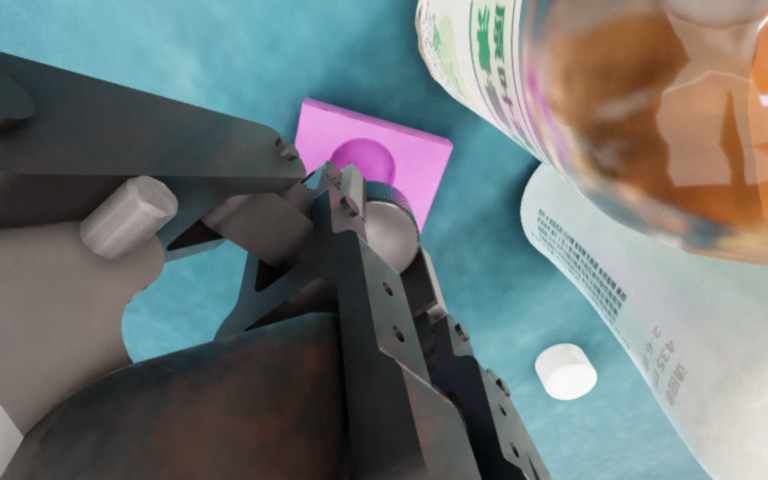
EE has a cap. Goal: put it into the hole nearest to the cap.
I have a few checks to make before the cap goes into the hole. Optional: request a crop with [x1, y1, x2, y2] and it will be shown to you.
[250, 110, 420, 280]
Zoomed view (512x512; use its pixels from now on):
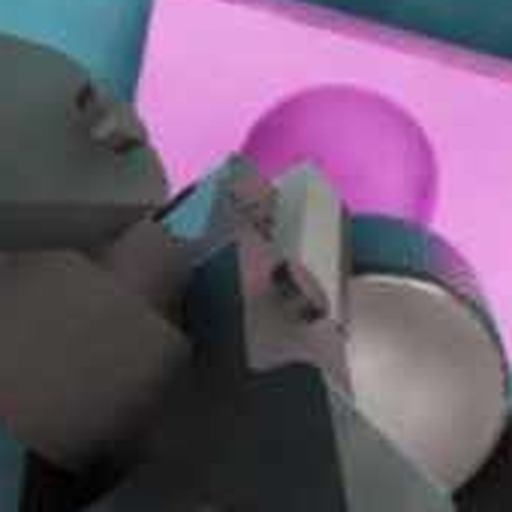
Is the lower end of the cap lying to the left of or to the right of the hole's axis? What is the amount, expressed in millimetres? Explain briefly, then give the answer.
Leading end at [364, 335], hole at [337, 186]
Gap along the axis ≈ 49.4 mm
Pushed straight in, it lands at [361, 194]
Its miss has a component of 23.8 px right
Scale that way ≈ 6.56 px/mm
Offset = 23.8 / 6.56 = 3.6 mm
=> 3.6 mm right
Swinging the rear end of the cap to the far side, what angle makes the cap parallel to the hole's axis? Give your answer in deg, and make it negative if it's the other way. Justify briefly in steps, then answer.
Leading end at [364, 335]
10 mm back along its center line: [368, 373]
If it were straight, that would be at [365, 376]
The difference has a component of 3.0 px to the near side
At about 8.12 px/mm, that's 3.0 / 8.12 = 0.4 mm
Its rear end leans asin(0.4 / 10) = 2° that way, so its leading end points to the far side
=> 2
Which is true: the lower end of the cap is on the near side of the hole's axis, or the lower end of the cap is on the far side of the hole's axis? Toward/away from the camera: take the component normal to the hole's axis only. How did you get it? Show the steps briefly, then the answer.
Leading end at [364, 335], hole at [337, 186]
Gap along the axis ≈ 49.4 mm
Pushed straight in, it lands at [361, 194]
Its miss has a component of 7.5 px to the far side
Scale that way ≈ 6.28 px/mm
Offset = 7.5 / 6.28 = 1.2 mm
=> Far side
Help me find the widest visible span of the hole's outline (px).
205
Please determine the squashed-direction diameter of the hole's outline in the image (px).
195
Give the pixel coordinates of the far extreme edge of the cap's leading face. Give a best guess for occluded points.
[364, 448]
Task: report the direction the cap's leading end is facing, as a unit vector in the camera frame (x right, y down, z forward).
[-0.07, -0.45, 0.89]
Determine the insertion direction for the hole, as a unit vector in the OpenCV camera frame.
[-0.04, -0.48, 0.88]
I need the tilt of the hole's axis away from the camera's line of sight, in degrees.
19
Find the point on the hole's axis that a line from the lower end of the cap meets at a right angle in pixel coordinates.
[333, 326]
